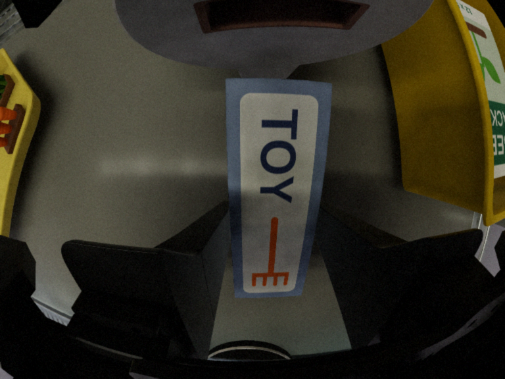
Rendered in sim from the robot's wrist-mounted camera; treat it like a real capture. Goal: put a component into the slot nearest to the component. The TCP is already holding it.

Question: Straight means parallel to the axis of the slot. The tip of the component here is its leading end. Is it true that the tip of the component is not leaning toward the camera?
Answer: No

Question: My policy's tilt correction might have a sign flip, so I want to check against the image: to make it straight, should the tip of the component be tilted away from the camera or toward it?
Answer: The tip should be tilted away from the camera.

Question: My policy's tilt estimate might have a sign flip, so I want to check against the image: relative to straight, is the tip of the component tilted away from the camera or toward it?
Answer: The tip is tilted toward the camera.

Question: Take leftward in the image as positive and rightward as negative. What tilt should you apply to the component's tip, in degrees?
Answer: 10°

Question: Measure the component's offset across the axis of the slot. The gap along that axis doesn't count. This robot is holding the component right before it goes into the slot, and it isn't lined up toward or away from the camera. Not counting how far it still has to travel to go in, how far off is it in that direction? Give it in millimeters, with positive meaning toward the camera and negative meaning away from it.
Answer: -28.5 mm

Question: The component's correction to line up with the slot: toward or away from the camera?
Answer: Toward

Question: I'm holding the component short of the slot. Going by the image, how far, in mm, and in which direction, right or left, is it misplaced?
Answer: 6.0 mm, left
